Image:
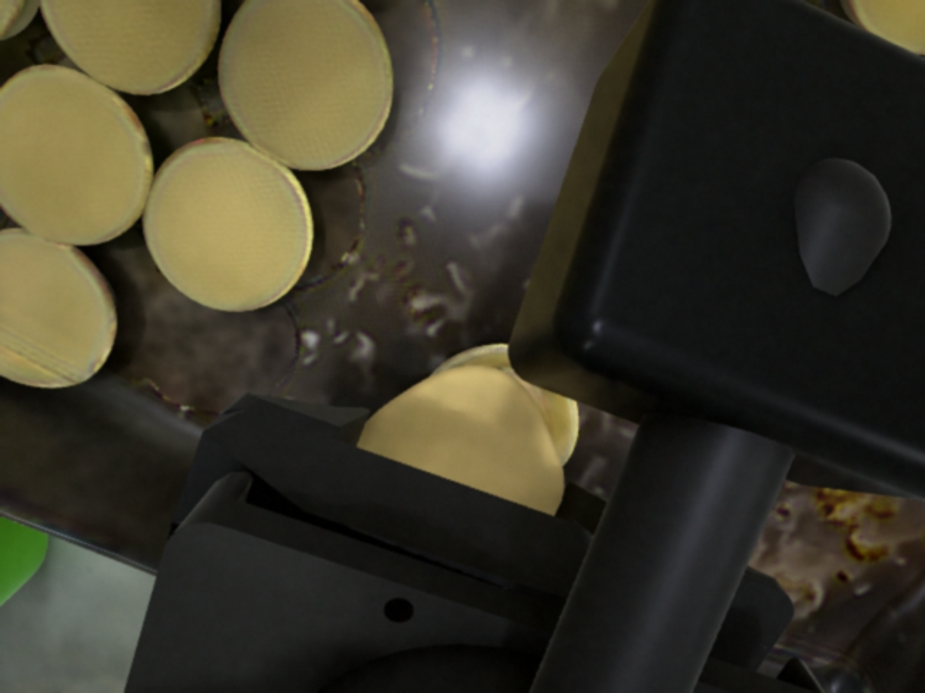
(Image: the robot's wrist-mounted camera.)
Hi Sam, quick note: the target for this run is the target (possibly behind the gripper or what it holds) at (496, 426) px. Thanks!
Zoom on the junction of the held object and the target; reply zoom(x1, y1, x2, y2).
zoom(270, 180, 710, 620)
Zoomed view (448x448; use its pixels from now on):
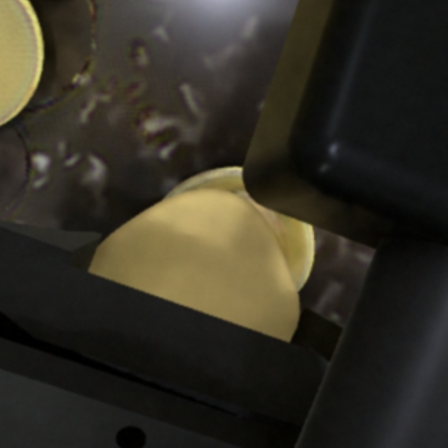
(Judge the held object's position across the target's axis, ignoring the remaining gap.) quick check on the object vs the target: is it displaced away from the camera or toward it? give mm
away from the camera, 11.3 mm
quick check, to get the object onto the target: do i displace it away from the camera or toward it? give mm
toward the camera, 11.3 mm
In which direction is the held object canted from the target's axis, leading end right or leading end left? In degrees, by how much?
0 degrees
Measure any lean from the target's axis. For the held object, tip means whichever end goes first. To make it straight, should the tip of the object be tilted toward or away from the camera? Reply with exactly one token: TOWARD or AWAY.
AWAY
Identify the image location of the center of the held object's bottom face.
(196, 290)
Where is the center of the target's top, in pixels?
(230, 250)
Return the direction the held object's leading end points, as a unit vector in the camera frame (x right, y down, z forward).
[0.01, -0.29, 0.96]
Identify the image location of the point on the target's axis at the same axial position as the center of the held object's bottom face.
(230, 256)
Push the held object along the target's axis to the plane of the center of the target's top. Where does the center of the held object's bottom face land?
(196, 284)
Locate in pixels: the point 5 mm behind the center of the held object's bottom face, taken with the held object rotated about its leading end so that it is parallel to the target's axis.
(195, 297)
